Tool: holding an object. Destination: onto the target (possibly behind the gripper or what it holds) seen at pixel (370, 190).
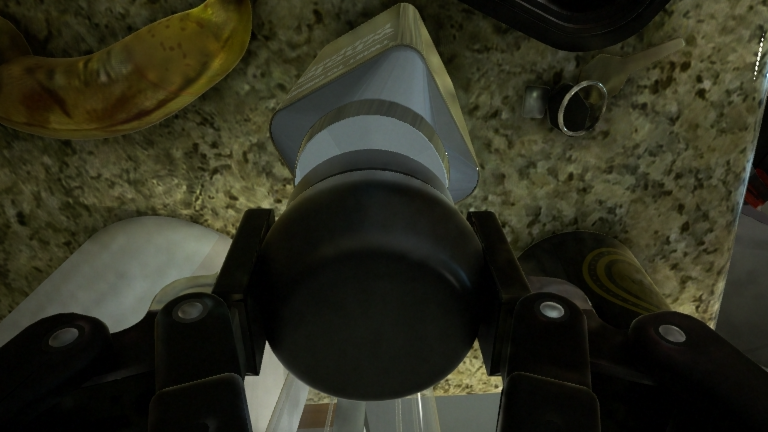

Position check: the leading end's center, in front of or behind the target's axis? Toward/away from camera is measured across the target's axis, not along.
behind
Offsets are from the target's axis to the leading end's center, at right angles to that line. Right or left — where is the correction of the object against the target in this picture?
Left
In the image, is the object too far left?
No
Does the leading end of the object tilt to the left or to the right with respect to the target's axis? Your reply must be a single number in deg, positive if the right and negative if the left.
-4
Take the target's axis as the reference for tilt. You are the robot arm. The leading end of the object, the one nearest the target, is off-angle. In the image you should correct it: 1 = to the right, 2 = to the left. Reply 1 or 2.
1
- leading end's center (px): [370, 228]
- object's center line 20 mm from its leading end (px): [371, 269]
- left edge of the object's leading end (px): [284, 220]
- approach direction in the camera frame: [0.04, -0.47, 0.88]
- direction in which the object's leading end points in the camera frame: [-0.04, -0.48, 0.88]
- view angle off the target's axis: 26 degrees
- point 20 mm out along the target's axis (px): [365, 226]
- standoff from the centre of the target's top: 2 mm
